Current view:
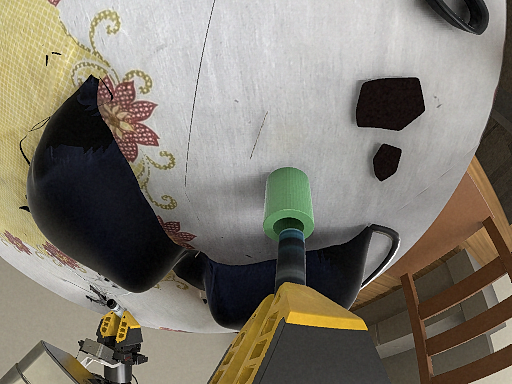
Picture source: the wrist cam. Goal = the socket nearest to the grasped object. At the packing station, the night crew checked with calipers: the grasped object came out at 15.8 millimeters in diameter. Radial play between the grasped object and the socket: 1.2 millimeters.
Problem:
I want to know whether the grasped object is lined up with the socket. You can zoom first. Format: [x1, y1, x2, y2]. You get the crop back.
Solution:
[240, 190, 350, 300]
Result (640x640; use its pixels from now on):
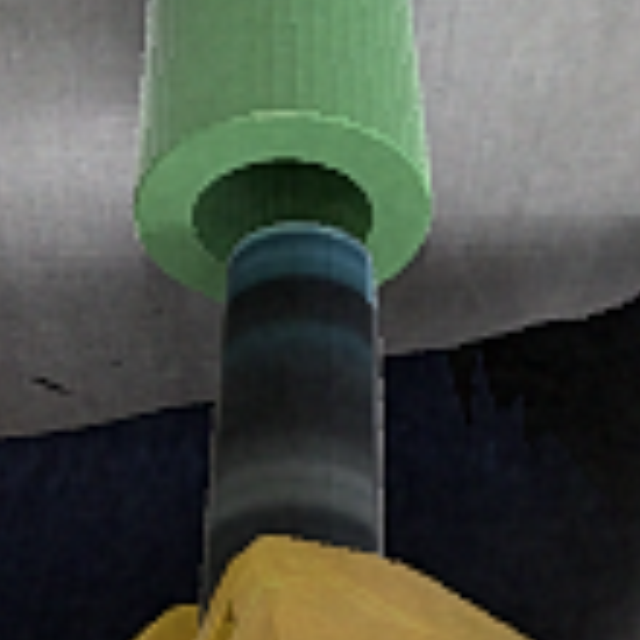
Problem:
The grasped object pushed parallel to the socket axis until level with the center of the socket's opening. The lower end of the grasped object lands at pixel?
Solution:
(300, 251)
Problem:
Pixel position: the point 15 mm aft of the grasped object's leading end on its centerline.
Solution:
(298, 392)
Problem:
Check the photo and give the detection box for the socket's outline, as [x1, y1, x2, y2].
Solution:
[191, 158, 373, 276]
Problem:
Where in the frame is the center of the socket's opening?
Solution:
(282, 220)
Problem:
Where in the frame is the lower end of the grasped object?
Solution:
(300, 268)
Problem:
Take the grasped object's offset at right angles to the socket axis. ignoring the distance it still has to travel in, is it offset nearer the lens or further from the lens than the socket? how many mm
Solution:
further from the lens, 5.0 mm
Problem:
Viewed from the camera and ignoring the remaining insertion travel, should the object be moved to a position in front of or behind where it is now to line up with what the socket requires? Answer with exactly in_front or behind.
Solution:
in_front
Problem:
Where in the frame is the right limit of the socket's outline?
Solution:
(373, 218)
